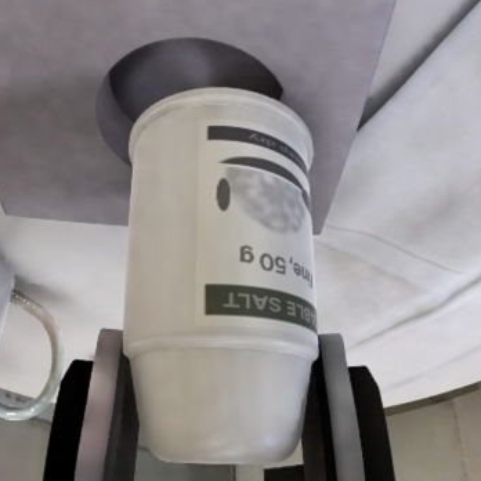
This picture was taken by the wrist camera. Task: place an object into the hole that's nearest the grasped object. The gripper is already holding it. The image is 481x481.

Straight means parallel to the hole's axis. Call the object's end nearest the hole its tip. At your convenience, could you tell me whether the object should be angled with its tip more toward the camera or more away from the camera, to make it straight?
Away
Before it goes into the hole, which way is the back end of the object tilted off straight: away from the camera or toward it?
The back end is tilted 8° away from the camera.
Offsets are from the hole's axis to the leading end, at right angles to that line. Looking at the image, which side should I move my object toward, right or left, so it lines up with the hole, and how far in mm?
Left, 7.7 mm
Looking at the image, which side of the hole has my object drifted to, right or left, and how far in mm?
Right, 7.7 mm
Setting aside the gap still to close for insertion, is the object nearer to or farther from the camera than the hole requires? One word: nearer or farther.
farther
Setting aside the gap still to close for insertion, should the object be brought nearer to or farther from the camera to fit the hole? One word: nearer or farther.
nearer
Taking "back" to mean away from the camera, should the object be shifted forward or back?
forward
